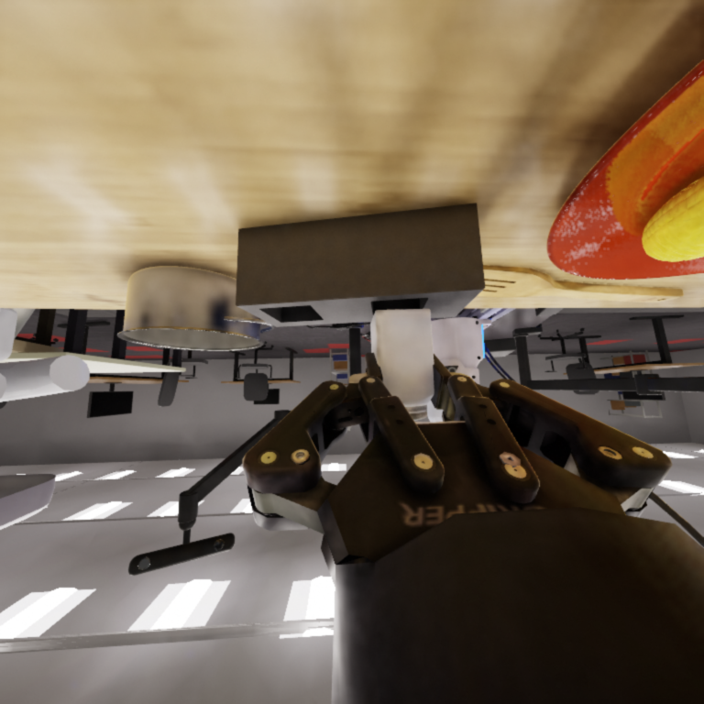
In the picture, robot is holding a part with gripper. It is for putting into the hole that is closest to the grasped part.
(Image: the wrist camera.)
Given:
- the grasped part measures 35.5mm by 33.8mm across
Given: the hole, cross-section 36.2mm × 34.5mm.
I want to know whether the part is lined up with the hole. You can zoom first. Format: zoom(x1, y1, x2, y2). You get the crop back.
zoom(300, 260, 470, 430)
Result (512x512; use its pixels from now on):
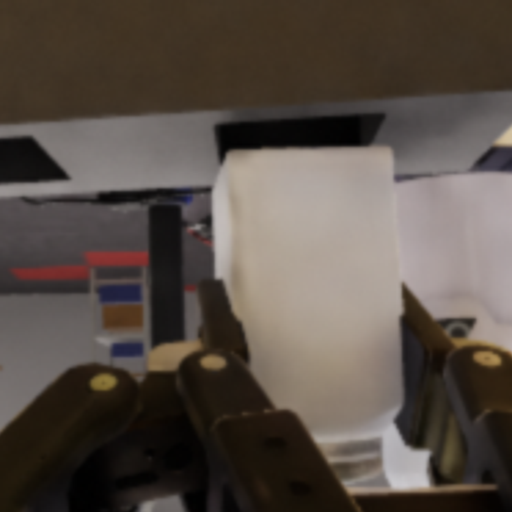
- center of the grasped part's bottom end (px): [292, 169]
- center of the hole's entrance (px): [294, 145]
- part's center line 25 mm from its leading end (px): [298, 280]
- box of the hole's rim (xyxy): [213, 112, 388, 171]
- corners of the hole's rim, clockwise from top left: [213, 123], [388, 112], [361, 163], [220, 171]
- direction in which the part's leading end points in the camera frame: [-0.03, -0.99, 0.12]
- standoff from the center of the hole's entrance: 5.1 mm
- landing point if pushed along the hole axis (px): [291, 147]
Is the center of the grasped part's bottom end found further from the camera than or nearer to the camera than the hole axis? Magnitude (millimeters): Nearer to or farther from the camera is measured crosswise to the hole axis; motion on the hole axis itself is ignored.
further, 1.7 mm
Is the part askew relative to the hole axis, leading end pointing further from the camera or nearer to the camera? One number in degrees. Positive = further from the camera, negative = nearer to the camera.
-0.8
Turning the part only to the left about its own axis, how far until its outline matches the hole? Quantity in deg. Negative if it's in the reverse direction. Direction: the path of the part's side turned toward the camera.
8.1
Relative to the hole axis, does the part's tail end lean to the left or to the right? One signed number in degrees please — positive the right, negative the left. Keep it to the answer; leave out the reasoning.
0.2
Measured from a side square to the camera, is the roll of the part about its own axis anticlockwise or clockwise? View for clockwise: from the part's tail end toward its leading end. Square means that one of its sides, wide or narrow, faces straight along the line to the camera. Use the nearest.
clockwise
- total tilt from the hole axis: 0.8 deg
